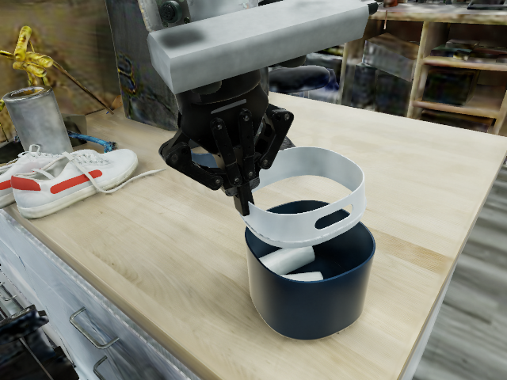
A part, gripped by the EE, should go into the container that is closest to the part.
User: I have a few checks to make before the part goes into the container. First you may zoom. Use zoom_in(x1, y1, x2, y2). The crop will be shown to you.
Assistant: zoom_in(130, 100, 410, 380)
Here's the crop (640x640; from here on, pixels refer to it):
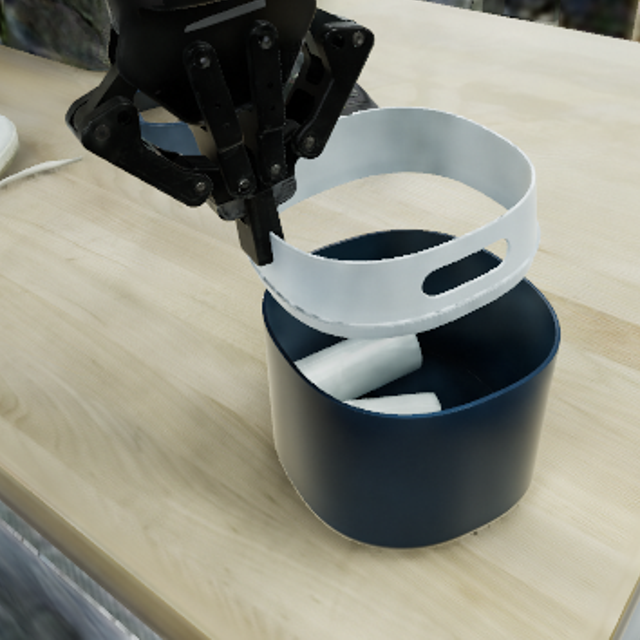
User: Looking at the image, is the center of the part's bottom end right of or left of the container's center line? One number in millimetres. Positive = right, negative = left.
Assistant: -10.3
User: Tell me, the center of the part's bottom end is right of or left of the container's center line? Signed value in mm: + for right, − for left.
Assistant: -10.3
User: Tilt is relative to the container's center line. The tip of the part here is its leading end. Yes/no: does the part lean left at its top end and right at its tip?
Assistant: yes
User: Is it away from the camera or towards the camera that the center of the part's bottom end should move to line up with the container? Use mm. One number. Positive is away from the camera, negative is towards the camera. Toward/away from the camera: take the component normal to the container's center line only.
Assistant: -18.0
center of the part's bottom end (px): [387, 244]
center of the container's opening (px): [406, 309]
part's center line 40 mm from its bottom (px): [381, 174]
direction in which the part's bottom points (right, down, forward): [0.14, 0.84, 0.53]
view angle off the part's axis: 54°
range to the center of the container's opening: 41.1 cm
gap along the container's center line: 25.9 mm
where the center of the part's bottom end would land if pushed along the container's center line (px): [386, 286]
